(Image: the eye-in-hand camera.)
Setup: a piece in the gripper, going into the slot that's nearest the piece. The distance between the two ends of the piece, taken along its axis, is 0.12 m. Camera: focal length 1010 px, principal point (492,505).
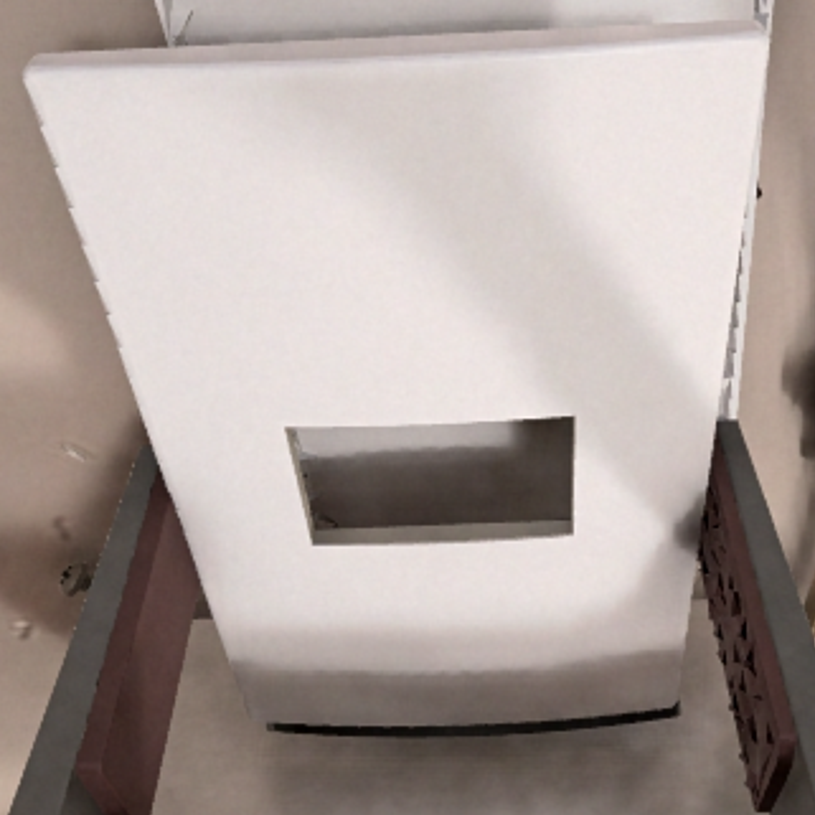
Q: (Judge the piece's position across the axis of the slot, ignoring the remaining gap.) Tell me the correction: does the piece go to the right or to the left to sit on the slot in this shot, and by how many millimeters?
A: To the right, 1.9 millimeters
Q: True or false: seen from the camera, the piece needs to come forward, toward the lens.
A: False
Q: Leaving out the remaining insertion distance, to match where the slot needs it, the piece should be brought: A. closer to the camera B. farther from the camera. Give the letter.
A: B
